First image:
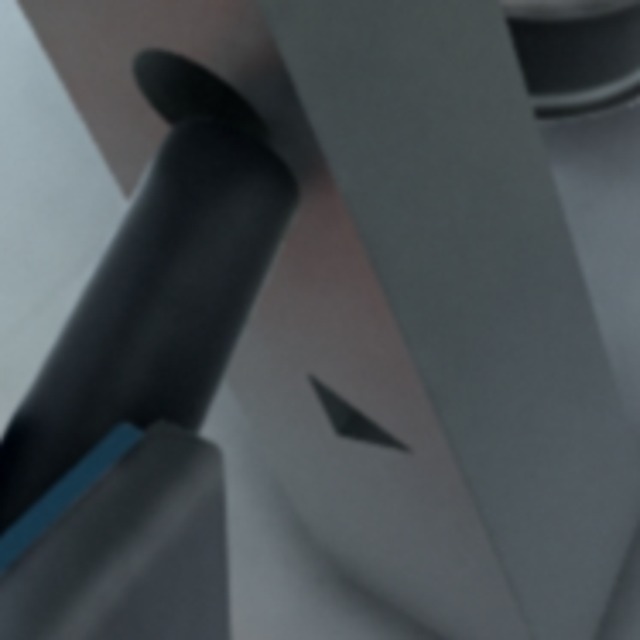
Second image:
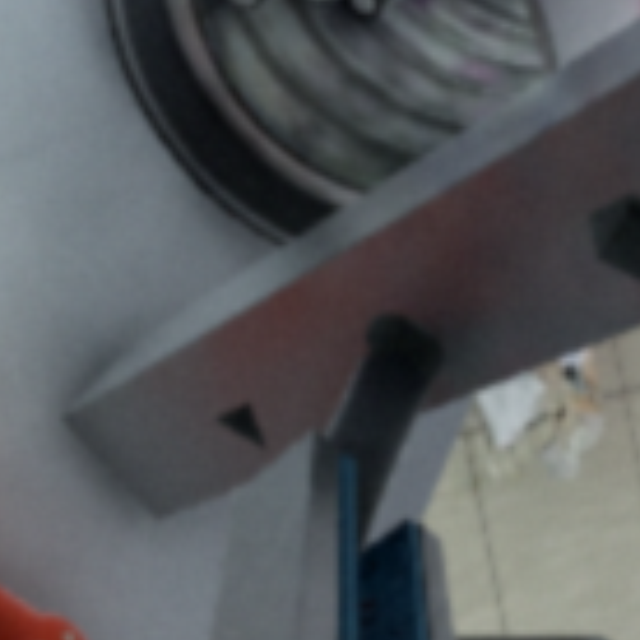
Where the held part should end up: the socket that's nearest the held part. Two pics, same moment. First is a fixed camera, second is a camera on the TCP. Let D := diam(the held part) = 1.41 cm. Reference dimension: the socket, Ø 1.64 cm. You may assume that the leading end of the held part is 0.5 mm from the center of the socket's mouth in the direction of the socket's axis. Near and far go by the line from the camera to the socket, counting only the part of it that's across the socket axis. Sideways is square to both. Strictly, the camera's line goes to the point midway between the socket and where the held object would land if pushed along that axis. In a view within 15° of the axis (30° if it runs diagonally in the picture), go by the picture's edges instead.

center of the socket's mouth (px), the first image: (201, 109)
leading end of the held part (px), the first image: (239, 154)
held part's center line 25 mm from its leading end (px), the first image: (127, 383)
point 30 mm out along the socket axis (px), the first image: (20, 371)
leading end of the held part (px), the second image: (397, 369)
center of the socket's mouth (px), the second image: (404, 348)
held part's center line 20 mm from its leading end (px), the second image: (361, 450)
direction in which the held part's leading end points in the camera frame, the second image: [0.35, -0.69, 0.63]
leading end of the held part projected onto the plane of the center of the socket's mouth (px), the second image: (398, 368)
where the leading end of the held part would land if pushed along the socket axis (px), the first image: (242, 150)
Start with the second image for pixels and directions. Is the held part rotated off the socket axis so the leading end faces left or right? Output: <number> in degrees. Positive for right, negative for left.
-9
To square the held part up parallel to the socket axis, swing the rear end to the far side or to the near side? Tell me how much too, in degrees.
near side, 1°
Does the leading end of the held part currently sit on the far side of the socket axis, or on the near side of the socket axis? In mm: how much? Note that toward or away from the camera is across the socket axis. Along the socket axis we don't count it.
far side, 5.6 mm
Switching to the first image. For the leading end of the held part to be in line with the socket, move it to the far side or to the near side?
near side
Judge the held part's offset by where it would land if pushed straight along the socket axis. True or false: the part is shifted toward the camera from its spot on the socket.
False
